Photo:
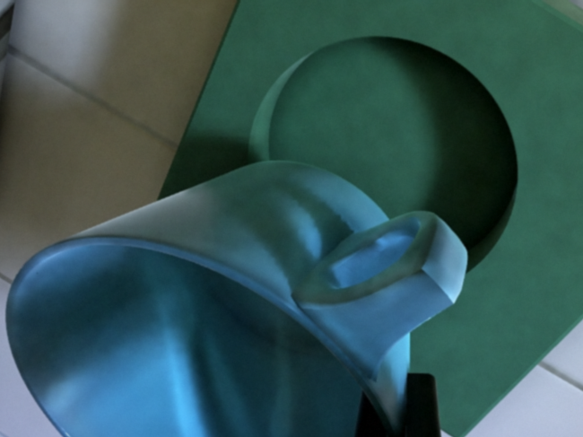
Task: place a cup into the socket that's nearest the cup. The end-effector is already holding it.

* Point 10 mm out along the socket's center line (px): [365, 190]
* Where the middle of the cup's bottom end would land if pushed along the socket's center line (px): [312, 243]
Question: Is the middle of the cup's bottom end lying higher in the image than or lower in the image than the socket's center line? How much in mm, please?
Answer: 23.8 mm lower
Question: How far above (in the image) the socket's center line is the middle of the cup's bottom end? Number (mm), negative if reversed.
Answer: -23.8
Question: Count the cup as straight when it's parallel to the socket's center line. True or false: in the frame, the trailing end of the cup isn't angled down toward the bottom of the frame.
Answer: False
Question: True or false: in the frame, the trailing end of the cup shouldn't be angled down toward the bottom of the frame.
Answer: True
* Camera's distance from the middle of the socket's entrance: 18.6 cm
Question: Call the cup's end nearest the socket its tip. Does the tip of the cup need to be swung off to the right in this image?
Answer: No.
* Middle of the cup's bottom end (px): [301, 258]
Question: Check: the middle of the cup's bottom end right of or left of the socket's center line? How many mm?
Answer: 18.3 mm left
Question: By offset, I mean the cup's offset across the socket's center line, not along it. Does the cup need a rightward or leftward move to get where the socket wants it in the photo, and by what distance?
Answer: Rightward, 18.3 mm
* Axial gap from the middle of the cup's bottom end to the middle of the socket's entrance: 10.5 mm
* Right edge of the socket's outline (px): [516, 194]
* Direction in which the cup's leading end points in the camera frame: [0.37, -0.56, 0.74]
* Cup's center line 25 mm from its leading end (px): [266, 311]
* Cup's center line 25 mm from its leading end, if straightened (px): [271, 301]
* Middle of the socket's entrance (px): [374, 177]
